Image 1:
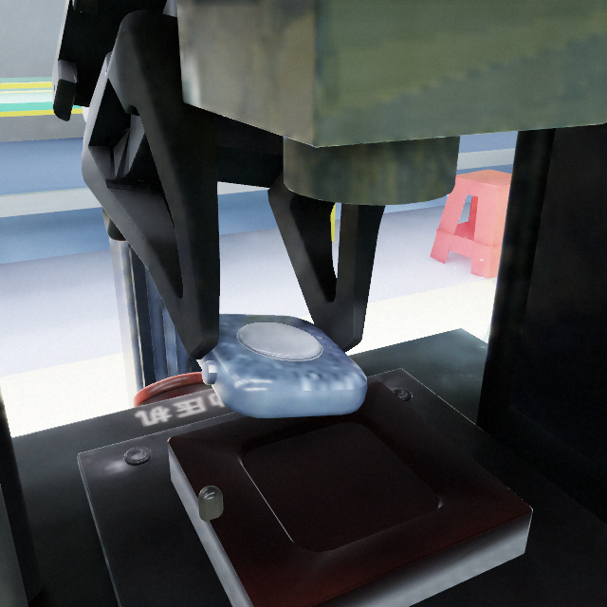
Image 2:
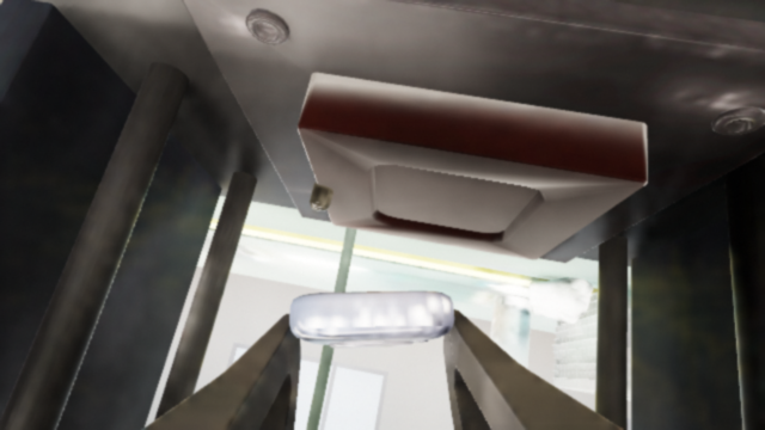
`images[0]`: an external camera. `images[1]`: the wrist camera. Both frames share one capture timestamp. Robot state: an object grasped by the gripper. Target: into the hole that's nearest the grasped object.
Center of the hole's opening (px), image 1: [336, 470]
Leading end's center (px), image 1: [272, 376]
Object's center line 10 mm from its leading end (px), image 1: [279, 342]
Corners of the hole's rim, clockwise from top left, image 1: [227, 444], [360, 406], [459, 500], [304, 560]
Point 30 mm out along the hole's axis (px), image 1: [340, 381]
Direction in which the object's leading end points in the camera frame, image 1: [-0.20, 0.93, 0.32]
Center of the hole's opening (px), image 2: [445, 210]
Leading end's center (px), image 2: [370, 302]
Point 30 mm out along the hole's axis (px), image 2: [431, 308]
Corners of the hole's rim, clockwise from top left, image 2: [365, 160], [556, 191], [502, 245], [371, 223]
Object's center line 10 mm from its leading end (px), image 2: [371, 340]
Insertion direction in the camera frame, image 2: [0.18, -0.93, 0.32]
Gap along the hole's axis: 32.3 mm
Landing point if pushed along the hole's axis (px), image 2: [391, 192]
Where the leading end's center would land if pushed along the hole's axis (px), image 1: [273, 473]

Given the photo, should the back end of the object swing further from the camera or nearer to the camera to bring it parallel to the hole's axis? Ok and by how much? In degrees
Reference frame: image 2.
1° nearer

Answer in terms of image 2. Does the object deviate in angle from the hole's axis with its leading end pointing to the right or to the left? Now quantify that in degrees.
12° left

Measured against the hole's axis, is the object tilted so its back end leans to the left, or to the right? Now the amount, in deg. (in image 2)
12° right

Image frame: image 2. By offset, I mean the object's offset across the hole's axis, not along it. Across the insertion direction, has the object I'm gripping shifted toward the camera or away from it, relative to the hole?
It has shifted toward the camera.
